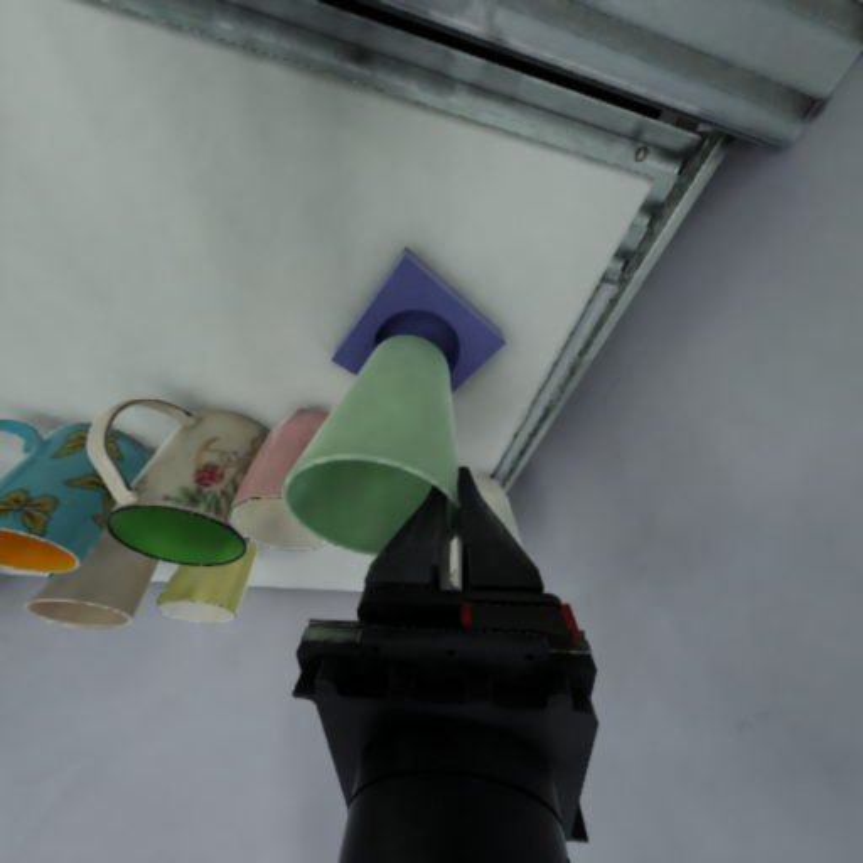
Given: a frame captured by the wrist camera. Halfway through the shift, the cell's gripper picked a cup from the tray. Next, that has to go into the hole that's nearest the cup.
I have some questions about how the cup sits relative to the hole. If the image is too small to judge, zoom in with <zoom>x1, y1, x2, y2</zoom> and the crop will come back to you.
<zoom>210, 240, 560, 590</zoom>
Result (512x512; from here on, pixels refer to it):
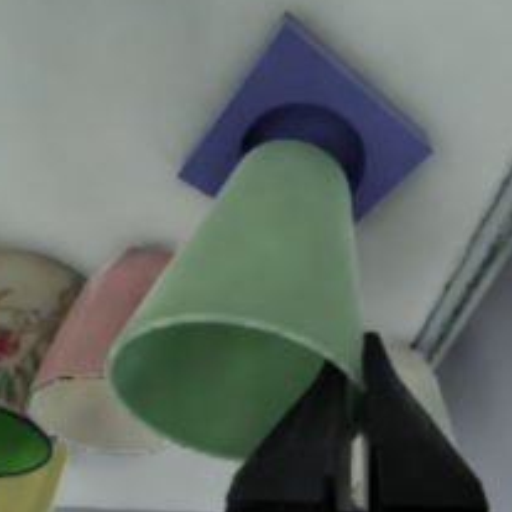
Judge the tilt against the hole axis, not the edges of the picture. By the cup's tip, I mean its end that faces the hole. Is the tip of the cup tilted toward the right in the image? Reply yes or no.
yes
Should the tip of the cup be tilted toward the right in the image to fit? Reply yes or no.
no
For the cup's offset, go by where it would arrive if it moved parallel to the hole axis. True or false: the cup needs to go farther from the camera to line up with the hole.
False
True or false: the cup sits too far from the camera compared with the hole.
True
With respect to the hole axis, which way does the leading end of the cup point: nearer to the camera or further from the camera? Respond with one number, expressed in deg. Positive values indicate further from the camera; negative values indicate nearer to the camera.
0
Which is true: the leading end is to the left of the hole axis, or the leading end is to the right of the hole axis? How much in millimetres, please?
Left, 5.0 mm
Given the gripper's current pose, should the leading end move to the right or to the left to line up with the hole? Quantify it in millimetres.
Right, 5.0 mm
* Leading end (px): [292, 190]
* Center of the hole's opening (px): [302, 164]
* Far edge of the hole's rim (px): [300, 216]
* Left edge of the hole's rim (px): [238, 162]
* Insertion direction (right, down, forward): [-0.03, -0.69, 0.72]
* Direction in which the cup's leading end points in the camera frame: [0.10, -0.69, 0.72]
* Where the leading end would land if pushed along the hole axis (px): [292, 178]
